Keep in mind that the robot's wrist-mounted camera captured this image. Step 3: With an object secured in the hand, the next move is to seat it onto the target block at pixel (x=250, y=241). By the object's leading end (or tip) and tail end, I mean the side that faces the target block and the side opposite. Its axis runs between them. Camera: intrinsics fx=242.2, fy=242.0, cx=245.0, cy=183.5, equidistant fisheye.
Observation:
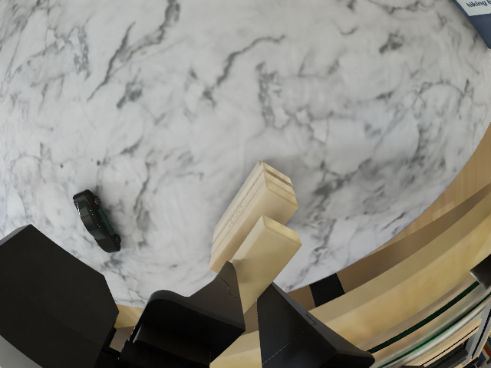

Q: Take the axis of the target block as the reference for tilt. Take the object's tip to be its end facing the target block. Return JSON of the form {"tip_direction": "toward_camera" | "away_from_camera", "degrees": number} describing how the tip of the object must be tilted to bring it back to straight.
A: {"tip_direction": "toward_camera", "degrees": 3.9}
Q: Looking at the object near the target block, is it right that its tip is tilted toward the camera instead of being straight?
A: No
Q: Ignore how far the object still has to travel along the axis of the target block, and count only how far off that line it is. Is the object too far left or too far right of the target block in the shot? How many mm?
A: Left, 3 mm
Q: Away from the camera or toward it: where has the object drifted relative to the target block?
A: Away from it
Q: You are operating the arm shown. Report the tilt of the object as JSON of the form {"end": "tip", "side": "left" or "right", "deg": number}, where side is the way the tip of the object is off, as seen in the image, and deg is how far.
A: {"end": "tip", "side": "left", "deg": 1.7}
